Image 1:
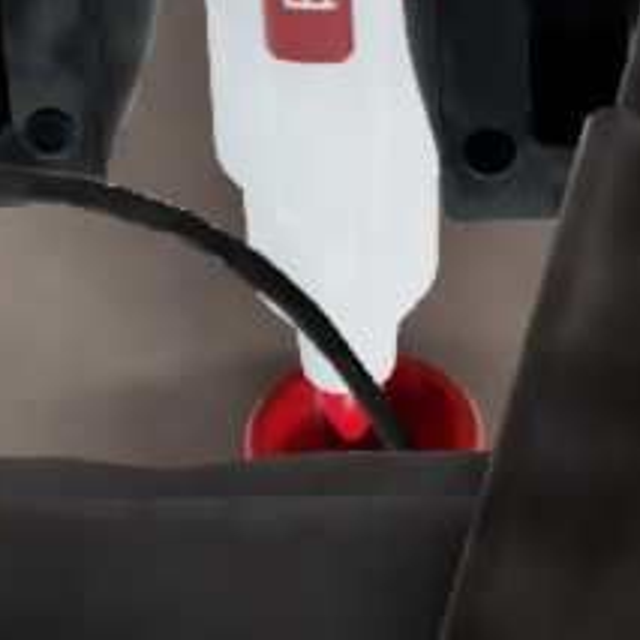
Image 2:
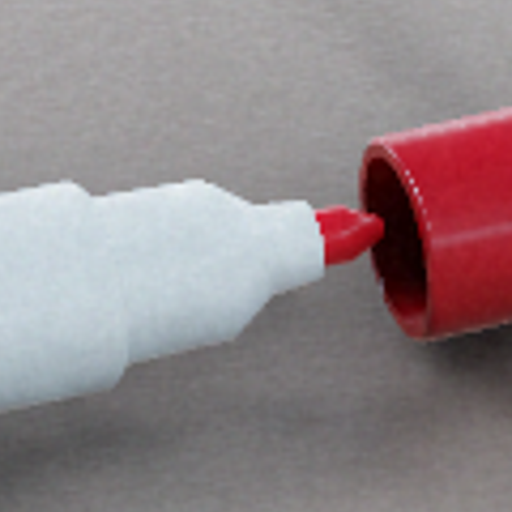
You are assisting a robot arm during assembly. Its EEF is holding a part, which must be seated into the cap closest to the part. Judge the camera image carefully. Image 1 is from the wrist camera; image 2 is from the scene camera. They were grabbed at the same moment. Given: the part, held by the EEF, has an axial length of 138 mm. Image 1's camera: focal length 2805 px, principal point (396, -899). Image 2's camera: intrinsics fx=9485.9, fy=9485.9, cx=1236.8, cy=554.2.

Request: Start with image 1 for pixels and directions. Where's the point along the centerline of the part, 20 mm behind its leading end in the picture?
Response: (340, 189)

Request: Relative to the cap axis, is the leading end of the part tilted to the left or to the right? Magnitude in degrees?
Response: 1° right

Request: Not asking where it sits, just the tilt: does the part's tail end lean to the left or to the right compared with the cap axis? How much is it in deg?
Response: 1° left

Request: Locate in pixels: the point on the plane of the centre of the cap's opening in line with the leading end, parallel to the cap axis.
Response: (352, 448)

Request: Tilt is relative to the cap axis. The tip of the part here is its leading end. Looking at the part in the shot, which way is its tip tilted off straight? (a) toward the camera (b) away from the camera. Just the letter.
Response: b

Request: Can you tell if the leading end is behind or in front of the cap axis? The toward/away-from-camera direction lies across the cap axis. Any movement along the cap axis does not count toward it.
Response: In front

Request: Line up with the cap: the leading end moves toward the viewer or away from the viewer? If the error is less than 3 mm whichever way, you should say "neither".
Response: neither

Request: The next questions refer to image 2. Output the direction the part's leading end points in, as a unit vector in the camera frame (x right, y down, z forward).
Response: [0.90, -0.20, 0.38]

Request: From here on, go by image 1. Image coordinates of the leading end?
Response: (352, 431)

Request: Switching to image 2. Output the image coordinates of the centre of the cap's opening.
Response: (395, 241)

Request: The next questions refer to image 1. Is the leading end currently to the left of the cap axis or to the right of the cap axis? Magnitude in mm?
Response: 0.8 mm left

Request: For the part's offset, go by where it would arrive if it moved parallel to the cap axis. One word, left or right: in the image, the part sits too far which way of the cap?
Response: left

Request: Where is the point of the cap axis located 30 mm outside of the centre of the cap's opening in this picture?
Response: (350, 56)

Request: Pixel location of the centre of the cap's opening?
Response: (363, 428)

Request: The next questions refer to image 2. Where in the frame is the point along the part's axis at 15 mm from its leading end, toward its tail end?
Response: (202, 262)

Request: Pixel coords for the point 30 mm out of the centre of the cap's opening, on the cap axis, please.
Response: (37, 322)

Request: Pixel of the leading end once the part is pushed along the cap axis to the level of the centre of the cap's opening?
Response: (396, 223)

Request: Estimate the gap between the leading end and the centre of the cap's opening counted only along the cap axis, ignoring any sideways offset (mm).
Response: 1.4

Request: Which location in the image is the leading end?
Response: (380, 226)

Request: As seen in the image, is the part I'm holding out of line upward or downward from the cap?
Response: upward
